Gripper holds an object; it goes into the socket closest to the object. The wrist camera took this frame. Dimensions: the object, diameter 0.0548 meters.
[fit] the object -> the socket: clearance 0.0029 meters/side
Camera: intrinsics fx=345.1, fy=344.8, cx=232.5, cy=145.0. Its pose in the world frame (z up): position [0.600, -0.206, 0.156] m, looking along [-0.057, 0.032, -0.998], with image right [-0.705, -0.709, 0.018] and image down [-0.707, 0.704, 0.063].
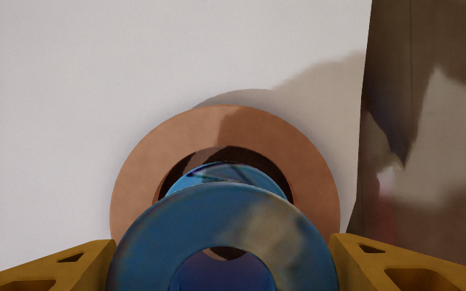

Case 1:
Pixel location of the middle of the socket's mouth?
(225, 220)

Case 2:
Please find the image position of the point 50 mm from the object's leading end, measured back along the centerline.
(223, 285)

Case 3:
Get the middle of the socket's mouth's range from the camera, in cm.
14.2 cm

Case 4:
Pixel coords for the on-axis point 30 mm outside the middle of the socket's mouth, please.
(225, 247)

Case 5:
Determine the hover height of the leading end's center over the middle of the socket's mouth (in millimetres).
2 mm

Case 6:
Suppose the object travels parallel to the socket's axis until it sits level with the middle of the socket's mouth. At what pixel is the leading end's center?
(225, 228)

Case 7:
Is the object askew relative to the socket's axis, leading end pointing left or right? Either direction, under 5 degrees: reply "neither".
neither

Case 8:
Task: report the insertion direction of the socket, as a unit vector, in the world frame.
[0.00, 0.00, -1.00]

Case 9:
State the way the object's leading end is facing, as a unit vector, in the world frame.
[-0.02, 0.02, -1.00]

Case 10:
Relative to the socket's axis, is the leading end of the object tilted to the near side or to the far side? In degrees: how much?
Far side, 2 degrees

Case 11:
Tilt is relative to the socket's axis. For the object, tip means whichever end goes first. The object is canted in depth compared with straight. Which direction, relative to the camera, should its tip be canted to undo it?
Toward the camera

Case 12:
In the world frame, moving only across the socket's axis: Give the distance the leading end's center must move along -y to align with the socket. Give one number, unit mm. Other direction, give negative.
2

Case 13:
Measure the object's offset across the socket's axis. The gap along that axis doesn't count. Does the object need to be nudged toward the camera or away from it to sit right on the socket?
Toward it

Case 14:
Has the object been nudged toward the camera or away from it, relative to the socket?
Away from it
